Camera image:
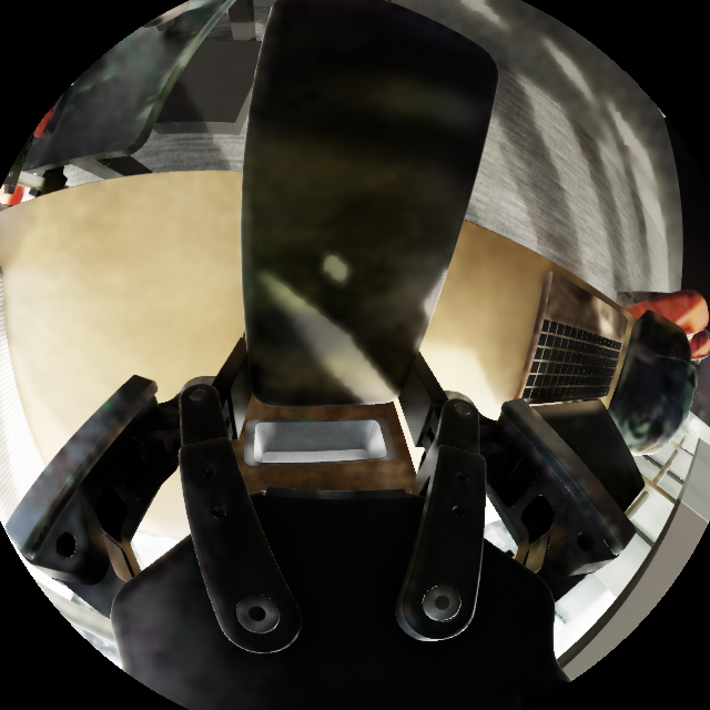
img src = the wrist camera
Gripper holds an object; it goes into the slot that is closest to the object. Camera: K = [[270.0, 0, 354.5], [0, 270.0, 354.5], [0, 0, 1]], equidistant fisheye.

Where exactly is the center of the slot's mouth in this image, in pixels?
(320, 440)

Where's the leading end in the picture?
(326, 390)

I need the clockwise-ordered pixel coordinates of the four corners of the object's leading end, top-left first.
(266, 375), (379, 375), (388, 405), (263, 409)

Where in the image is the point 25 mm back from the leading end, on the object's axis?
(331, 348)

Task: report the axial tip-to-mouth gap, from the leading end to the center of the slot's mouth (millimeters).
29.7

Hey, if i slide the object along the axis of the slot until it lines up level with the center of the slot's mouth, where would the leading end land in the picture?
(321, 427)

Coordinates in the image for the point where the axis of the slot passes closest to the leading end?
(324, 405)

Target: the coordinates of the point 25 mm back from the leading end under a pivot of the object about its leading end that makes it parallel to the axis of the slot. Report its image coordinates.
(331, 348)

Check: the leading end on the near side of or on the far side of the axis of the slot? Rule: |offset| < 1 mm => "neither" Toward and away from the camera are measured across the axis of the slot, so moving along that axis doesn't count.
far side

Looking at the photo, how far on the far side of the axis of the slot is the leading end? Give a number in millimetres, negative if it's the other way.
8.6

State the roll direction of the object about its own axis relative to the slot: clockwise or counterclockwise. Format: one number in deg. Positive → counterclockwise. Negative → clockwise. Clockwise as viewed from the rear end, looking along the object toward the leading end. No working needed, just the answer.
0

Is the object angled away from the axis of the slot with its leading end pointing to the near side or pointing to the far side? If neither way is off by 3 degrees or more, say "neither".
neither
